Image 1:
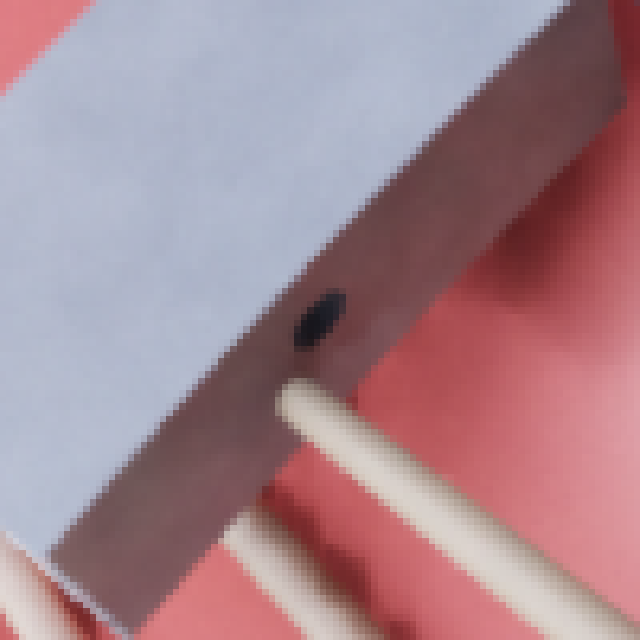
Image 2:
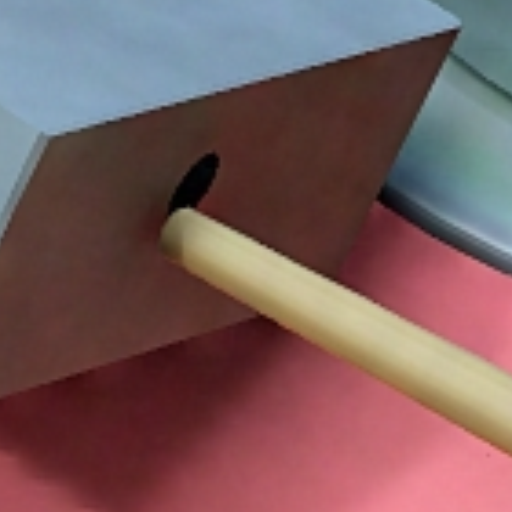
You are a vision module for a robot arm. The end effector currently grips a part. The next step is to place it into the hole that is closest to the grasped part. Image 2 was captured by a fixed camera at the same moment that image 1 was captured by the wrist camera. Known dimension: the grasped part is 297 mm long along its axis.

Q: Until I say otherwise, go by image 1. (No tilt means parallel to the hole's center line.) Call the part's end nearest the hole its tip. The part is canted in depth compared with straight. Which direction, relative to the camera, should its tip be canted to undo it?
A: Toward the camera
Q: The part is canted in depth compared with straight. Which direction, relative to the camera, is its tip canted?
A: Away from the camera
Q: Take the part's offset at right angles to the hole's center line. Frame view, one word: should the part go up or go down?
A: up
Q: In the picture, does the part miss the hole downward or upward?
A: It misses downward in the picture.
